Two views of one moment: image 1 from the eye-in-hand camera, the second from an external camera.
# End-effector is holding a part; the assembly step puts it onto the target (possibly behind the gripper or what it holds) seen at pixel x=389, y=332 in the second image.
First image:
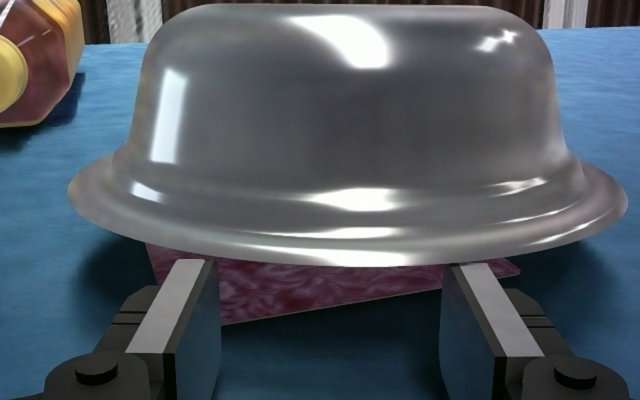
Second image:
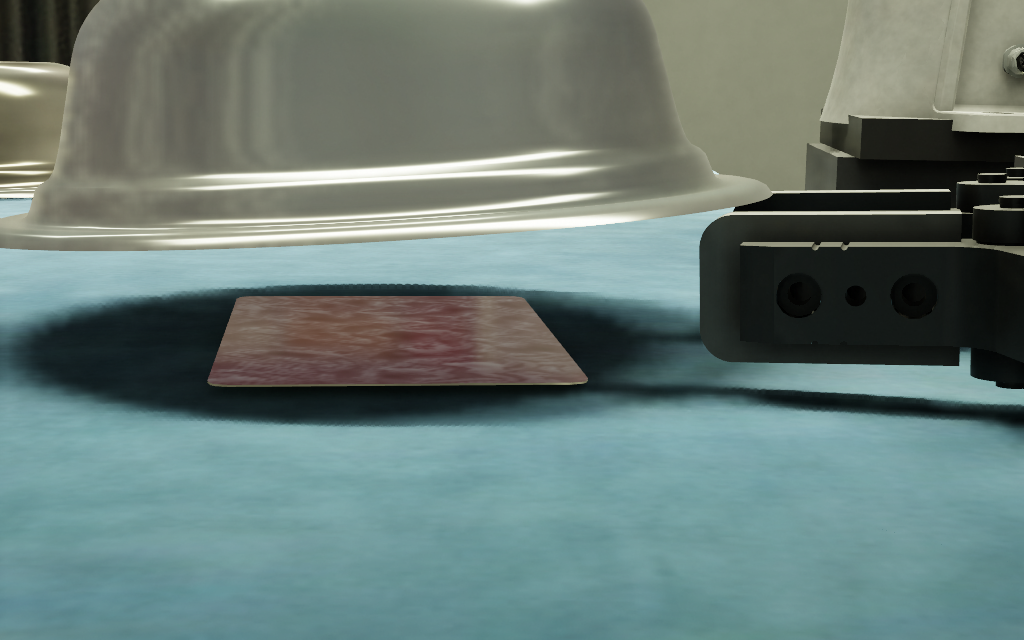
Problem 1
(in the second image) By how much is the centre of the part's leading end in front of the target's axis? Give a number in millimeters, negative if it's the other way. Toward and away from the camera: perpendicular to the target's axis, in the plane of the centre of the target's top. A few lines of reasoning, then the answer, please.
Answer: The second image: leading end at x=378, y=210, target at x=389, y=332
The first image: leading end at x=344, y=174, target at x=322, y=253
Let g be the gap along the axis, d the offset away from the second image's camera, and s the offset to the right in the second image
s ≈ -2.1 mm
In the second image it looks 21.4 mm out along the axis: 0.99 g + 0.17 d = 21.4
In the first image it looks 5.7 mm across the axis (right is positive): 0.95 d + 0.3 s = 5.7
Solving: g = 20.5 mm, d = 6.7 mm
Answer: -6.7
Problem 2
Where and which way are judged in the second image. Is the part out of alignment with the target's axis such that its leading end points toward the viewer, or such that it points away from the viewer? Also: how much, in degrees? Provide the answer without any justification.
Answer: 2° toward
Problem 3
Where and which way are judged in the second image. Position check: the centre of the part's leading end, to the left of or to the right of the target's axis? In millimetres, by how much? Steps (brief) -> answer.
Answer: Leading end at x=378, y=210, target at x=389, y=332
Gap along the axis ≈ 20.6 mm
Pushed straight on, it lands at x=377, y=326
Its miss has a component of 12.0 px to the left
Scale that way ≈ 5.73 px/mm
Offset = 12.0 / 5.73 = 2.1 mm
Answer: 2.1 mm left
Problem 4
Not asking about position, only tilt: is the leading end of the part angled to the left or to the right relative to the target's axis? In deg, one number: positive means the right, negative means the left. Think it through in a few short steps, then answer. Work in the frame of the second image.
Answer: Leading end at x=378, y=210
30 mm back along its center line: x=367, y=36
If it were straight, that would be at x=378, y=36
The difference has a component of 11.3 px to the left
At about 5.83 px/mm, that's 11.3 / 5.83 = 1.9 mm
Its rear end leans asin(1.9 / 30) = 4° that way, so its leading end points to the right
Answer: 4
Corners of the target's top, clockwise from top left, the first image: x=141, y=236, x=422, y=200, x=527, y=273, x=171, y=333
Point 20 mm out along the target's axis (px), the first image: x=322, y=181
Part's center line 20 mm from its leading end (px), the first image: x=345, y=97
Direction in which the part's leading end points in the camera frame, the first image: [-0.01, 0.96, 0.26]
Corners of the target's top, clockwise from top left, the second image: x=235, y=295, x=524, y=295, x=594, y=382, x=202, y=385
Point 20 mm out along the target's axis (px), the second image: x=390, y=217
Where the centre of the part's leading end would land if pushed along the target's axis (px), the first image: x=343, y=247
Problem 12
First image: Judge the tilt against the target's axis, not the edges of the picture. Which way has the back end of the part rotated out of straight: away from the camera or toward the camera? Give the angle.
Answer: Away from the camera, 4°
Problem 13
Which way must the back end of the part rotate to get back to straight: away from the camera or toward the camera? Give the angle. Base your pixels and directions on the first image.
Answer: Toward the camera, 4°
